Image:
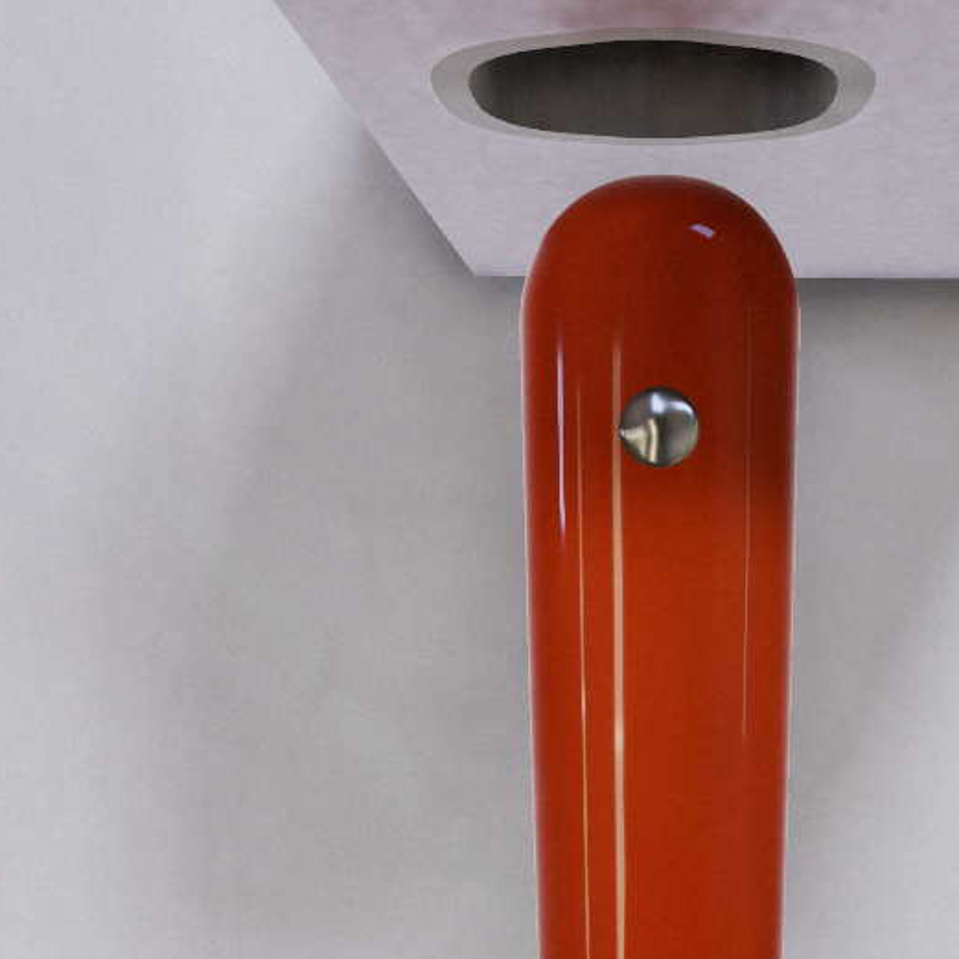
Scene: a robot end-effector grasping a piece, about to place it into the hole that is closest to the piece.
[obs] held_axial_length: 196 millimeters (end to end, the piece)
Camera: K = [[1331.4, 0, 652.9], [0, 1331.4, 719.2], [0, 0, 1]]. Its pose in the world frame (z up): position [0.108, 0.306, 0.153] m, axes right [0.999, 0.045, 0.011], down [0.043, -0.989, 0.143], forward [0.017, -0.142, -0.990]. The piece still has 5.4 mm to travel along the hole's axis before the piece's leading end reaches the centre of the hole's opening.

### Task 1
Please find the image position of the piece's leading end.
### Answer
(660, 182)
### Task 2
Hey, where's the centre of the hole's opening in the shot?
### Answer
(653, 95)
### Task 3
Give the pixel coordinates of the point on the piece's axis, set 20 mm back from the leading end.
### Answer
(659, 496)
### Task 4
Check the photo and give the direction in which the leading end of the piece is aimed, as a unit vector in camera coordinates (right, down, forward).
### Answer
[0.00, -1.00, -0.05]
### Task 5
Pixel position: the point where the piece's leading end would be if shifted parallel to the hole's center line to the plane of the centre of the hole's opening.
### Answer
(660, 93)
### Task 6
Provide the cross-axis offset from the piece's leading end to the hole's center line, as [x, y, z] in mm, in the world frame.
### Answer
[-0.5, 0.0, -0.4]
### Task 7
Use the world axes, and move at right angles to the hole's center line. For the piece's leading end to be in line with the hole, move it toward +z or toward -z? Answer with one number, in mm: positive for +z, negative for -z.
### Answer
0
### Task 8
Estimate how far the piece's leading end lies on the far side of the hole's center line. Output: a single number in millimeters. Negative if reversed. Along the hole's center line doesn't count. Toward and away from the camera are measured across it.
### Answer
0
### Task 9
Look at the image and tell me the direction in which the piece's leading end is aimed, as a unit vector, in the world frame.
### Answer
[-0.04, 0.99, -0.09]
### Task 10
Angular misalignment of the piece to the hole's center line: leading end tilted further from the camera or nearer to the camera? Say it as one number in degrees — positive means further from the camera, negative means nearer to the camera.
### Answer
5
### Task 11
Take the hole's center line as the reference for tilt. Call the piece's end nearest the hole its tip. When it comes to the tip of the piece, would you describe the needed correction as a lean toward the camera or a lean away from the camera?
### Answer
Toward
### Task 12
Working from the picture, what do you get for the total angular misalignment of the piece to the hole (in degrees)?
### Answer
5 degrees
